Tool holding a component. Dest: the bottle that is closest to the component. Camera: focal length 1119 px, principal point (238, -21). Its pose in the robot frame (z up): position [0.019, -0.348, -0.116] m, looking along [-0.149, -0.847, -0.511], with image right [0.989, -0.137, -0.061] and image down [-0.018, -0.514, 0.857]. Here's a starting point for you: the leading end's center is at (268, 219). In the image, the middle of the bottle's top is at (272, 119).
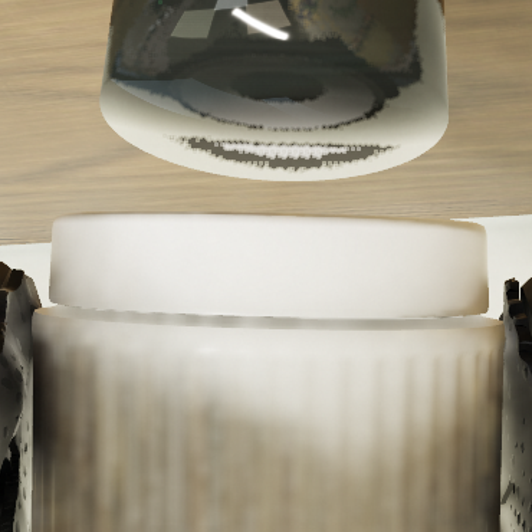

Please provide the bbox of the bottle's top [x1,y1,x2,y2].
[98, 37, 449, 181]
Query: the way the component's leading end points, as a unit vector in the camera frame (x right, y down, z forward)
[0.02, -0.97, 0.24]
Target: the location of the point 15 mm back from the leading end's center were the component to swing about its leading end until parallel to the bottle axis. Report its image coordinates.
(257, 457)
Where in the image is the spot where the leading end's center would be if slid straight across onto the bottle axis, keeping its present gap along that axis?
(268, 210)
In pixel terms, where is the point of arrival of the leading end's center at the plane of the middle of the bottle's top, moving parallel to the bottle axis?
(273, 129)
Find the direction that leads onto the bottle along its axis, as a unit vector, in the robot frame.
[0.00, 0.00, -1.00]
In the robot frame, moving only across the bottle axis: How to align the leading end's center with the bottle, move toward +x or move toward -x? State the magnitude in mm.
0 mm
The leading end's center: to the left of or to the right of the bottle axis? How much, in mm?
0 mm
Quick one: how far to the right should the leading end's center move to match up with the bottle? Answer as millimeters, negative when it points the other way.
0
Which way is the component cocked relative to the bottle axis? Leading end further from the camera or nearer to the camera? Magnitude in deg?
nearer, 17 deg
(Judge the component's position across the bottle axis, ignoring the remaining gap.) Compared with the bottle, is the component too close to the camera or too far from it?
Too far
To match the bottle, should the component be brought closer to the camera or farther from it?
Closer
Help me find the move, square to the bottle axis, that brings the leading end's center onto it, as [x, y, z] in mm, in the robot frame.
[0.2, 1.8, 0.0]
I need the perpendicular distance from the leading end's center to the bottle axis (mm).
2 mm
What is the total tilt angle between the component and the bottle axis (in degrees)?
17 deg
